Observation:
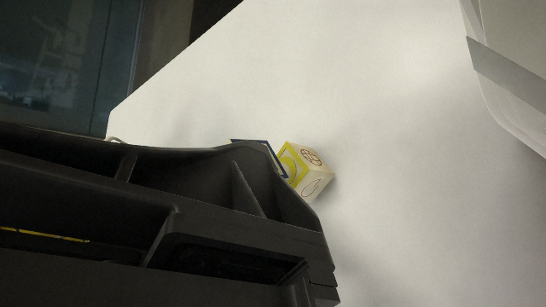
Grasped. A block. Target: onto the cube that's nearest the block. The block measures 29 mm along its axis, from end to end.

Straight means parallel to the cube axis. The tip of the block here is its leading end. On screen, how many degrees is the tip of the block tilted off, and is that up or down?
9°, up
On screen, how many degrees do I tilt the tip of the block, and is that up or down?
9°, down
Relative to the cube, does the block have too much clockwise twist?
Yes.
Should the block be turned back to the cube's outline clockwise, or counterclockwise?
counterclockwise
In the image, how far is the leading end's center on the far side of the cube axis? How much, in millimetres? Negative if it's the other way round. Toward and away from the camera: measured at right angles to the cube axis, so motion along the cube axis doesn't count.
-2.0
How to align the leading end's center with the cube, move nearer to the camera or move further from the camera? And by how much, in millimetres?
2.0 mm further
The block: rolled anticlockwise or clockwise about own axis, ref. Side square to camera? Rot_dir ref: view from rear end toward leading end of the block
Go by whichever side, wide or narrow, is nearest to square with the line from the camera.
anticlockwise
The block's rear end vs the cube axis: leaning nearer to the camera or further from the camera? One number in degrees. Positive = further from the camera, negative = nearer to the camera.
-5
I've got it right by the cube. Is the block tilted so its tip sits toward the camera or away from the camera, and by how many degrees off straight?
Tip away from the camera, 5°
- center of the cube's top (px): [284, 170]
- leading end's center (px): [264, 172]
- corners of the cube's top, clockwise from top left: [286, 140], [309, 169], [283, 202], [264, 171]
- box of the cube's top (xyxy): [264, 140, 309, 202]
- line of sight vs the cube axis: 45 degrees
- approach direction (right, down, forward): [0.73, 0.16, 0.67]
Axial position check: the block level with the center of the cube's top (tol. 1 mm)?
no
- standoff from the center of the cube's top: 18.9 mm
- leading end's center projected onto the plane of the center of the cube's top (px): [286, 175]
